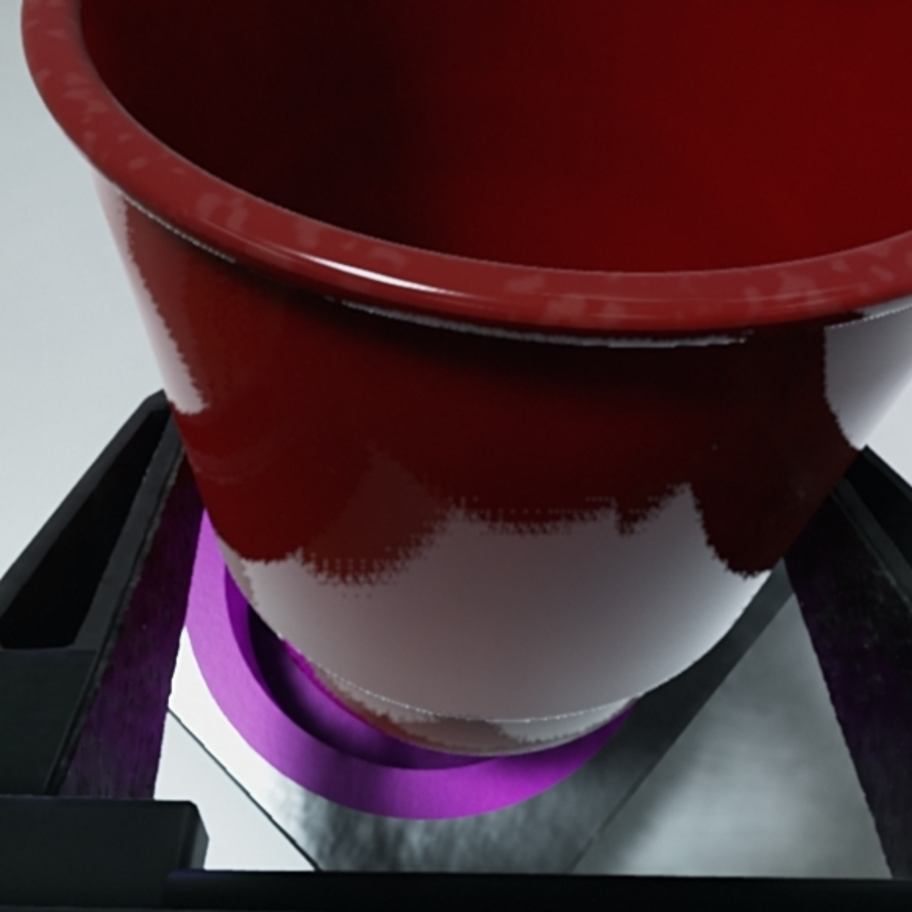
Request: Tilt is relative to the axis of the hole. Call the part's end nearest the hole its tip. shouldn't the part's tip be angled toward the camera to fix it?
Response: no
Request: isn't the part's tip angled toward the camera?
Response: yes
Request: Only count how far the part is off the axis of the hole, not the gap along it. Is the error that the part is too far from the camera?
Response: No
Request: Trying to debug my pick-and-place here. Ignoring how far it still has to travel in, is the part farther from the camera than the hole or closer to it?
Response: Closer
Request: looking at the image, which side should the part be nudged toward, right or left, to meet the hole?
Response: left
